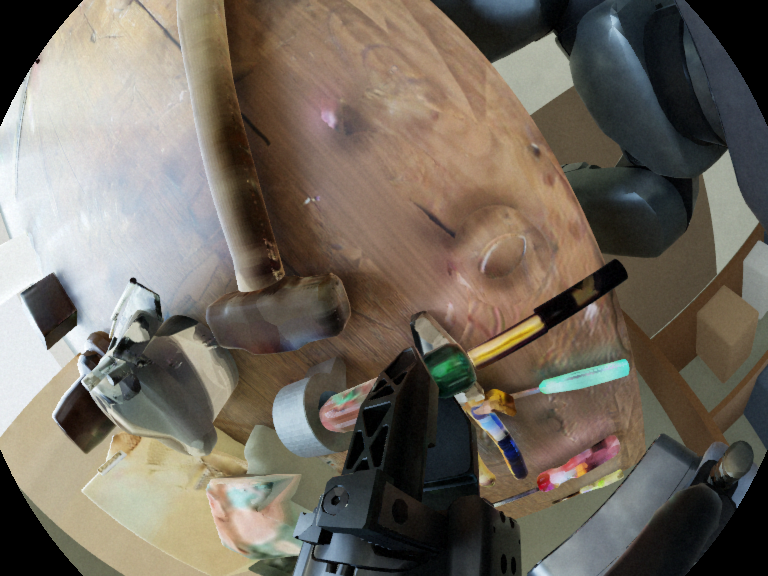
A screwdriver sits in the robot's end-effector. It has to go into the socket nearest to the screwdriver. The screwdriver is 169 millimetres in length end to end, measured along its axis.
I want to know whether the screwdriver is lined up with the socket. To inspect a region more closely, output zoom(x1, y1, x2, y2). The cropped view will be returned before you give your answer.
zoom(260, 360, 360, 460)
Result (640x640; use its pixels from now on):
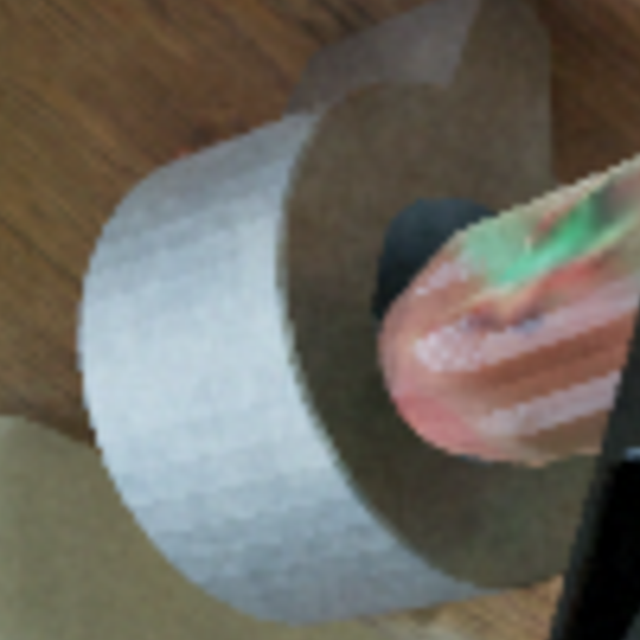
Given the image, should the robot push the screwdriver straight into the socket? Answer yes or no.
No. Swing the screwdriver's back end 3.0° down in the image and 2.2° toward the camera, pivoting on its leading end. Shift the screwdriver 3.0 mm up in the image and 12.9 mm away from the camera. Then guide it straight in.
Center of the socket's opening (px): [475, 328]
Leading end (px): [436, 374]
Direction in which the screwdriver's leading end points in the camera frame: [-0.83, 0.48, 0.27]
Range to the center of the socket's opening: 17.9 cm
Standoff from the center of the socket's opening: 4.2 mm
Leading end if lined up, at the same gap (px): [509, 318]
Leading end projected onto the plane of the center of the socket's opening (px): [401, 383]
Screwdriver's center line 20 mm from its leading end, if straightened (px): [617, 321]
